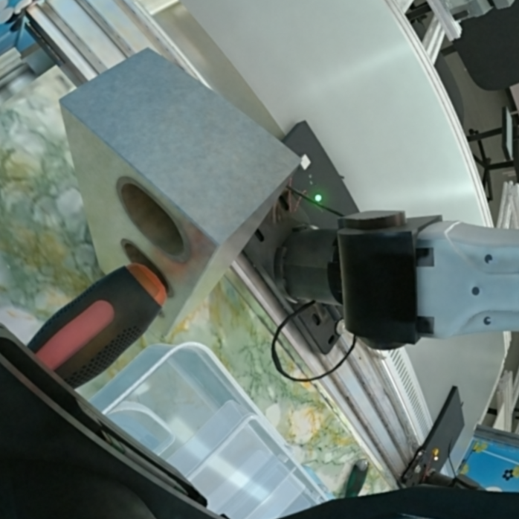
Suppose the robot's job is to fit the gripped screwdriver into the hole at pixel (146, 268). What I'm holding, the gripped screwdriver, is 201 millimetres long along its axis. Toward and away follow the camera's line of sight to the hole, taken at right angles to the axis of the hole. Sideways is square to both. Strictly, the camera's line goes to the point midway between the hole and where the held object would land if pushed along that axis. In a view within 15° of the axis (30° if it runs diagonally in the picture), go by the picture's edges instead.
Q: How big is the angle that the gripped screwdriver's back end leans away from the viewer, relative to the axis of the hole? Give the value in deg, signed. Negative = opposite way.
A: 12
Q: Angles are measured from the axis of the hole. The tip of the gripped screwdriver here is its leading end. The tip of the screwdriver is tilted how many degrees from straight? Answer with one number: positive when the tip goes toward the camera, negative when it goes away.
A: +12°
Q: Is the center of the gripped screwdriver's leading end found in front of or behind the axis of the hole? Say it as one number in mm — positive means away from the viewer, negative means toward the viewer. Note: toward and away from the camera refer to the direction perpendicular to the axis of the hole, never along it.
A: -18.5
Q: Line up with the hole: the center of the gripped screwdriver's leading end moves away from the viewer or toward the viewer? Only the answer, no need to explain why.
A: away
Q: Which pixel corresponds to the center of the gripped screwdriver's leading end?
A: [155, 275]
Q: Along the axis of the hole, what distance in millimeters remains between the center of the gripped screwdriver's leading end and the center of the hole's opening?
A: 3.5 mm
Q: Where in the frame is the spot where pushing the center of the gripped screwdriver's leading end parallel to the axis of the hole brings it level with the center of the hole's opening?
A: [162, 269]
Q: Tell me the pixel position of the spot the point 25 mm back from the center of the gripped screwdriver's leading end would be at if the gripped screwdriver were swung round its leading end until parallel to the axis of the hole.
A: [108, 317]
